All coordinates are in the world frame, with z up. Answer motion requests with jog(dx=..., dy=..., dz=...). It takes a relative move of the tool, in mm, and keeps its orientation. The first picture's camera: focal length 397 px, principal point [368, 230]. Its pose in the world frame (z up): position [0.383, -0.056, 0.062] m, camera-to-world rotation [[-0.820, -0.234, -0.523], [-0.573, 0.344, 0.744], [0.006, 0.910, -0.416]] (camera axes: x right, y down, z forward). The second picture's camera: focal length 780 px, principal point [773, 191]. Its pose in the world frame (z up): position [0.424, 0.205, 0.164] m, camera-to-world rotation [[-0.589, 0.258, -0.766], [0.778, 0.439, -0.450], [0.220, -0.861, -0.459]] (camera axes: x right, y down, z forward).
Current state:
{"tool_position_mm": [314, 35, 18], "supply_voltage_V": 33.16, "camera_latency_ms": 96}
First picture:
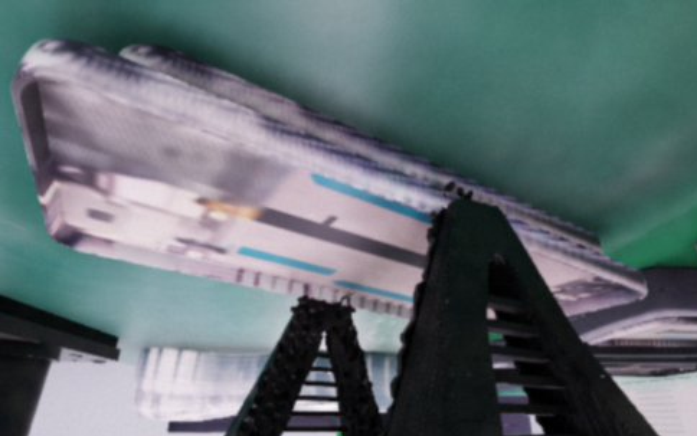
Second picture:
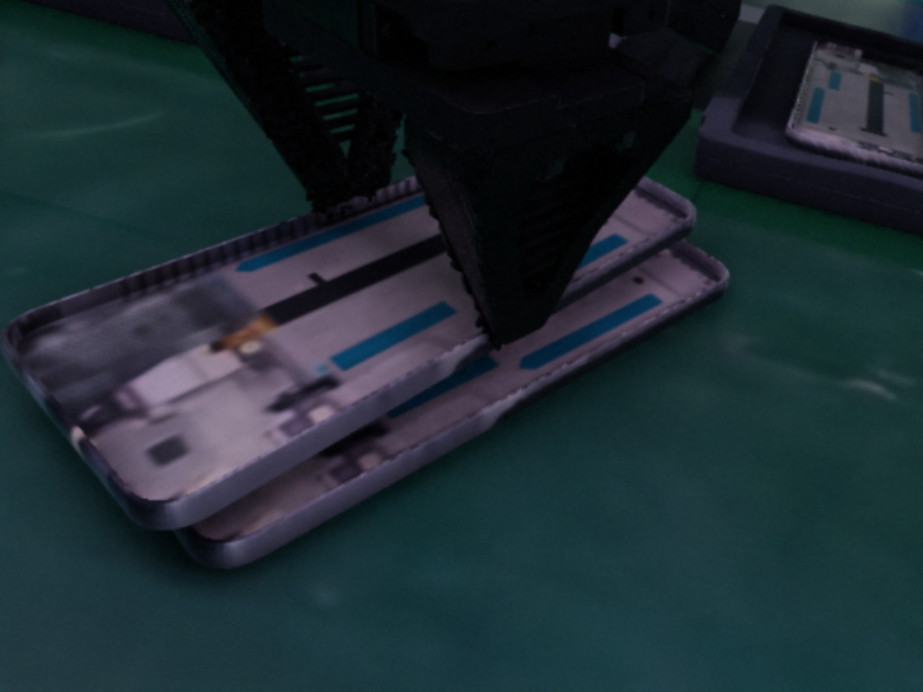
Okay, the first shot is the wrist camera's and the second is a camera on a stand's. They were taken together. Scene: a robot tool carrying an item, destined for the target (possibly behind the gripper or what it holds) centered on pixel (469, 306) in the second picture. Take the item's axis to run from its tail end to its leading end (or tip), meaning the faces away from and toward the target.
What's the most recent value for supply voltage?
33.16 V

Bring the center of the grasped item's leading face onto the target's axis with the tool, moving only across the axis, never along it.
jog(dx=-8, dy=10, dz=0)
